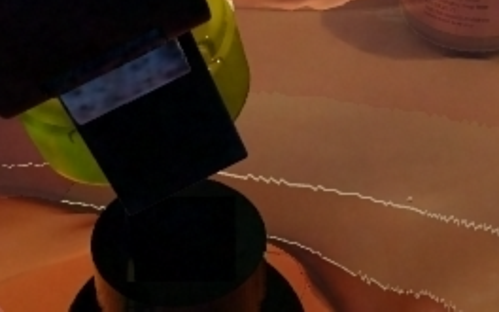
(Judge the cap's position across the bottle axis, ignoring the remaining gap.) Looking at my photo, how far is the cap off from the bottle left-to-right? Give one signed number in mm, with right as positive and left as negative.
-5 mm
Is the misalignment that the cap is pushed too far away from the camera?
Yes
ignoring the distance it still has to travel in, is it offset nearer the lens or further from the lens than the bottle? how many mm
further from the lens, 8 mm
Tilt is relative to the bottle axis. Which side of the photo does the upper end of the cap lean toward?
The left.
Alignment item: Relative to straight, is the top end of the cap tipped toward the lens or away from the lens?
The top end is tipped 2° toward the lens.
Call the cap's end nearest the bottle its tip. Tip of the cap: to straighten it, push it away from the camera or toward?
Toward
